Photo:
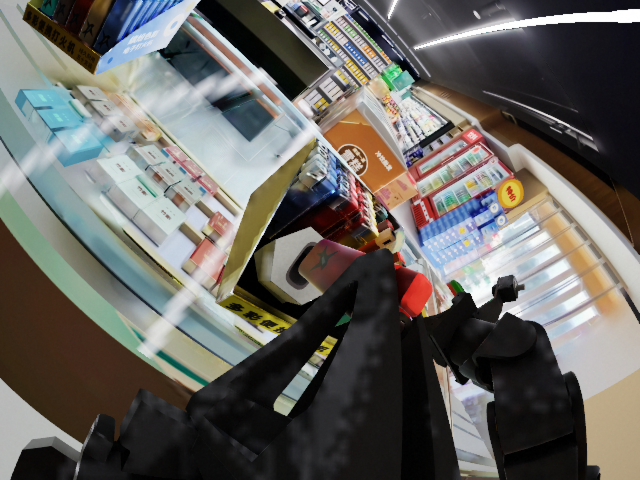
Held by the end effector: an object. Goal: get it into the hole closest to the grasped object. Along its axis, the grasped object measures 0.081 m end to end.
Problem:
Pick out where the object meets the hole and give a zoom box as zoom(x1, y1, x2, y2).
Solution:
zoom(250, 210, 380, 340)
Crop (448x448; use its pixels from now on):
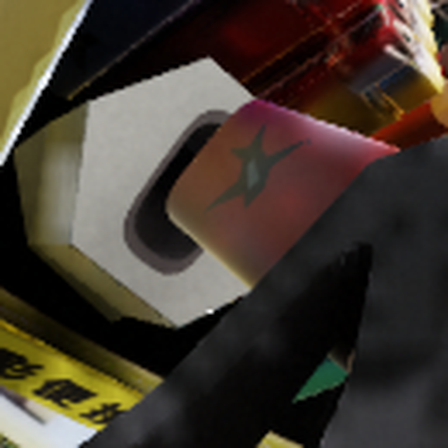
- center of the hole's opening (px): (193, 191)
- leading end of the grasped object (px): (223, 164)
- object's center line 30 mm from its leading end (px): (301, 211)
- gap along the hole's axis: 21.8 mm
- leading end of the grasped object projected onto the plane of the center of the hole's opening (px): (176, 174)
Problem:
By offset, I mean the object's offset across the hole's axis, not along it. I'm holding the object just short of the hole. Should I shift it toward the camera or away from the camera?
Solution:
I should shift it away from the camera.
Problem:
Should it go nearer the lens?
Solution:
No
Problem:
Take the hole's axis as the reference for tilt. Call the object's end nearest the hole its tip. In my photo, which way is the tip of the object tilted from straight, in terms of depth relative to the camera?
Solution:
Away from the camera
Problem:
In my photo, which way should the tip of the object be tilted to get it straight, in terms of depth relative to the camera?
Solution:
Toward the camera
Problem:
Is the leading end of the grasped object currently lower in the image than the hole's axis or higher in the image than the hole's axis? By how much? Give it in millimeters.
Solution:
higher, 3.5 mm
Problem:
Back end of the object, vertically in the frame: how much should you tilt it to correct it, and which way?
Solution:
15°, up
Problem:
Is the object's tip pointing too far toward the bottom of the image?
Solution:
No
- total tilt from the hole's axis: 16°
